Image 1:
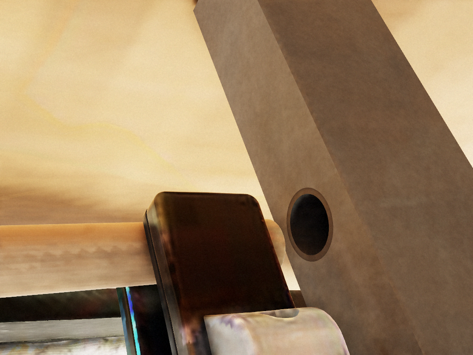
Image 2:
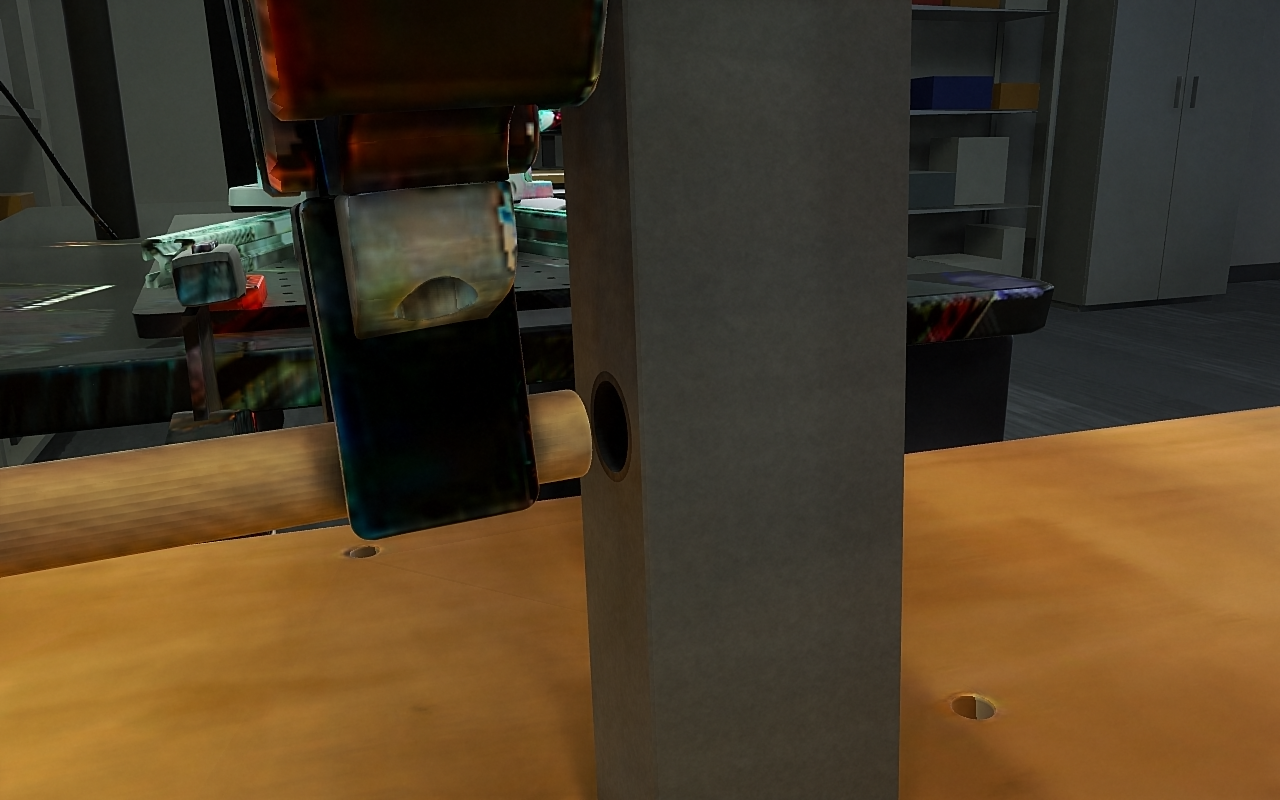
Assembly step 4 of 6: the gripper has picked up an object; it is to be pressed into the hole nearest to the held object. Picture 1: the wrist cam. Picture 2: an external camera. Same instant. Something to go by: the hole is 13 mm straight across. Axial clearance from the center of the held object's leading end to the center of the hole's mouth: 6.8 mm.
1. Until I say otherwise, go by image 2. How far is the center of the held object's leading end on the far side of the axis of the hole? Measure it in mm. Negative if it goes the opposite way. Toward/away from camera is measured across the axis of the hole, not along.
-6.3

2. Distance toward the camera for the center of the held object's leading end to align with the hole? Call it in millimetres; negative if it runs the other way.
-6.3

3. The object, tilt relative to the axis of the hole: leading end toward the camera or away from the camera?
toward

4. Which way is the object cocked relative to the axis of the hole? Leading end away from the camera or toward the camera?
toward

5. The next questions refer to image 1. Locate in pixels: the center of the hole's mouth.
[308, 224]

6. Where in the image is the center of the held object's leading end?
[270, 246]

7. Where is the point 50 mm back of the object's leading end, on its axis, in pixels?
[24, 259]

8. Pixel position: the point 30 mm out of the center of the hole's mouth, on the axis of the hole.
[180, 233]

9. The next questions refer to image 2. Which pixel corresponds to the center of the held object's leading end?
[579, 432]

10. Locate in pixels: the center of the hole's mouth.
[610, 426]

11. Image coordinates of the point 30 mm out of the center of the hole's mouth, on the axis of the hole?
[392, 456]

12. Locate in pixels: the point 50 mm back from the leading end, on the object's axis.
[160, 499]

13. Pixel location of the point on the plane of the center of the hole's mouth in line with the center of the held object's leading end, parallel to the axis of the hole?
[626, 425]

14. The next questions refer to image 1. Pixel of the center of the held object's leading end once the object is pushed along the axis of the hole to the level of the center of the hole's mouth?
[296, 244]
